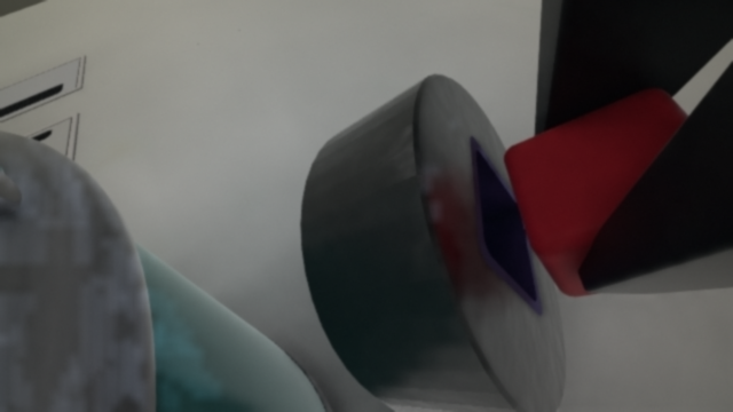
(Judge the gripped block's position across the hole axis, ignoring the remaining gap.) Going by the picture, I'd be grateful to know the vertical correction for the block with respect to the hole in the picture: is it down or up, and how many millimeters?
Up, 1.3 mm
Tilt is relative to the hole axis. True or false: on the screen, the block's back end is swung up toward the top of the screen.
True
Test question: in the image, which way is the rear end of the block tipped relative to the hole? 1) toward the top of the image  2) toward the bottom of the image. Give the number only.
1
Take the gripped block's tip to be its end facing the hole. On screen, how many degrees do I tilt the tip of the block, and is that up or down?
2°, up
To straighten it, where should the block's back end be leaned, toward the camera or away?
It should be leaned toward the camera.
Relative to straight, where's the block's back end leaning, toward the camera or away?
It's leaning away from the camera.
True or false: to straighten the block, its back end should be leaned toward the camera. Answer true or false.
true
